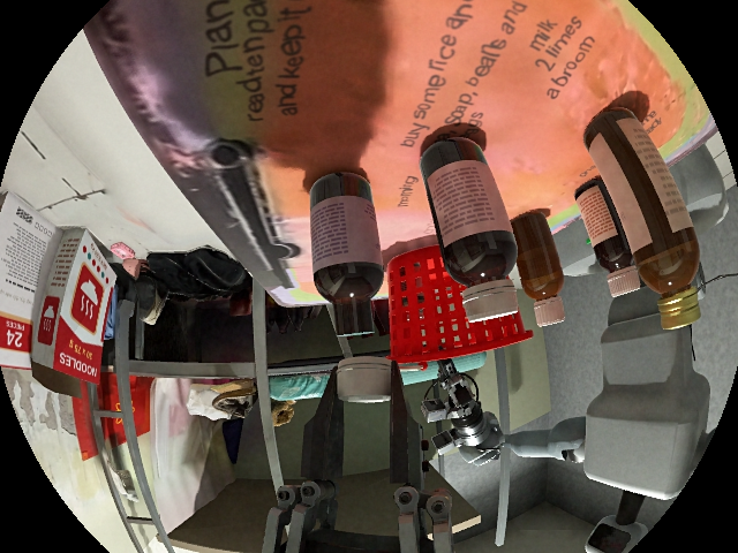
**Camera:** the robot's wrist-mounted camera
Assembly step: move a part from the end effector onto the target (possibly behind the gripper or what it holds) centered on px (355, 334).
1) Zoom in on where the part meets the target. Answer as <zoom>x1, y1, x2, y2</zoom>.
<zoom>290, 300, 410, 420</zoom>
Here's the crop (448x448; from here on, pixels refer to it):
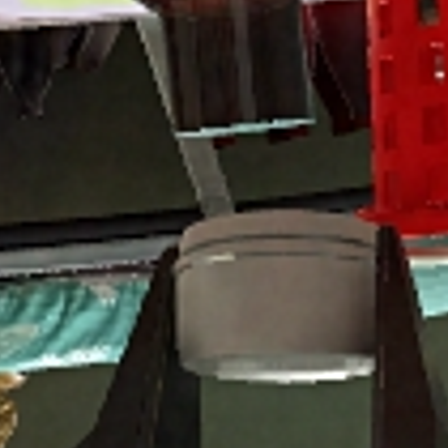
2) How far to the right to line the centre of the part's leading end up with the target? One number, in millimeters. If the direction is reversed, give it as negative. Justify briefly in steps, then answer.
Leading end at (283, 237), target at (243, 128)
Gap along the axis ≈ 16.7 mm
Pushed straight on, it lands at (269, 121)
Its miss has a component of 26.3 px to the right
Scale that way ≈ 6.77 px/mm
Offset = 26.3 / 6.77 = 3.9 mm
So: -3.9
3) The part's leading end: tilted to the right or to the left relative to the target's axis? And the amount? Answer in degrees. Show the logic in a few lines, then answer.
Leading end at (283, 237)
10 mm back along its center line: (284, 306)
If it were straight, that would be at (292, 306)
The difference has a component of 8.4 px to the left
At about 7.22 px/mm, that's 8.4 / 7.22 = 1.2 mm
Its tail end leans asin(1.2 / 10) = 7° that way, so its leading end points to the right
So: Right, 7°
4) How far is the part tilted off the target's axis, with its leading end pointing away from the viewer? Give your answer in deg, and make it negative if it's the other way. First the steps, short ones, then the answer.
If it were straight, the part would be seen about 94° from end-on
It's seen about 74° from end-on
Its tail end leans 94 - 74 = 20° toward the viewer, so its leading end points away from the viewer
So: 20
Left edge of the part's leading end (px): (181, 237)
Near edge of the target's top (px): (242, 124)
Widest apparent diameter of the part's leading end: 204 px
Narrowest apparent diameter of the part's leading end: 54 px
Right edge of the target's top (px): (314, 120)
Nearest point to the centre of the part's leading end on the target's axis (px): (256, 235)
